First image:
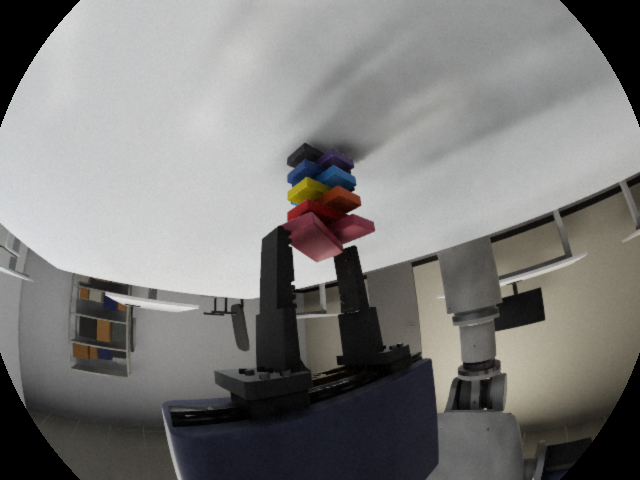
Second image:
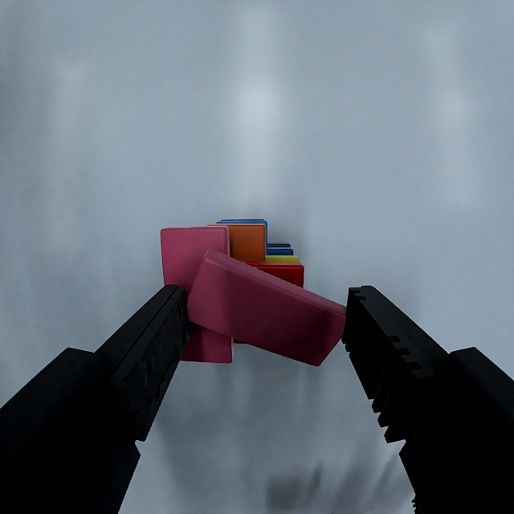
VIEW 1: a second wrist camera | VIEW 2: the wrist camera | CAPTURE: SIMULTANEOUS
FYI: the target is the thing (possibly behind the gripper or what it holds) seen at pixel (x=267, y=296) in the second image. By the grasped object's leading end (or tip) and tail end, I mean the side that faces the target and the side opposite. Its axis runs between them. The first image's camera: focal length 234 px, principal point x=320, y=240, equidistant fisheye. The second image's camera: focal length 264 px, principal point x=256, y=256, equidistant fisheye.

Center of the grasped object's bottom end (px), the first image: x=313, y=235
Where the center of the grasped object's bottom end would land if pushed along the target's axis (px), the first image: x=312, y=220
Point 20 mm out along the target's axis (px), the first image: x=314, y=254
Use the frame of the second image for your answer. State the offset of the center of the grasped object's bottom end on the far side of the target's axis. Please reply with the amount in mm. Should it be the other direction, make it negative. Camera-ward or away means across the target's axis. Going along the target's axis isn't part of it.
+0.3
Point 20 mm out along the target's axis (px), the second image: x=268, y=323
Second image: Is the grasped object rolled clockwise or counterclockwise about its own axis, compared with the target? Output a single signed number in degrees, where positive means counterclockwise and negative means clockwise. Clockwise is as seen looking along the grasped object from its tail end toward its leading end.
-24
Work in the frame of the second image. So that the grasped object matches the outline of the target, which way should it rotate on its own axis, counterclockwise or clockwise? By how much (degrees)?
Counterclockwise, 24 degrees
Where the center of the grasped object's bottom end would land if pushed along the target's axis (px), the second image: x=267, y=297
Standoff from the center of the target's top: 9.0 mm
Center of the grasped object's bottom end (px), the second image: x=268, y=307
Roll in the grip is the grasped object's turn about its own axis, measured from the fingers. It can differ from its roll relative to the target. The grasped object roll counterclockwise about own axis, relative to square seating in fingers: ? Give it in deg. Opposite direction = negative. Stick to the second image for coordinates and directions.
-25
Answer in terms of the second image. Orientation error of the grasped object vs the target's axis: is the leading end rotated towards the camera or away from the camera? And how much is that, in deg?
Towards, 11 degrees
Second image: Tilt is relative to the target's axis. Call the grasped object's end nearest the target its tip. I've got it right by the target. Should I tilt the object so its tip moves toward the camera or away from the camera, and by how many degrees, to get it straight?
Tip away from the camera, 11°
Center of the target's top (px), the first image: x=312, y=221
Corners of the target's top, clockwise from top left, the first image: x=285, y=222, x=307, y=208, x=339, y=219, x=316, y=231
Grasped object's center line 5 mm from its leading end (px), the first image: x=314, y=243
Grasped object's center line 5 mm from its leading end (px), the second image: x=268, y=317
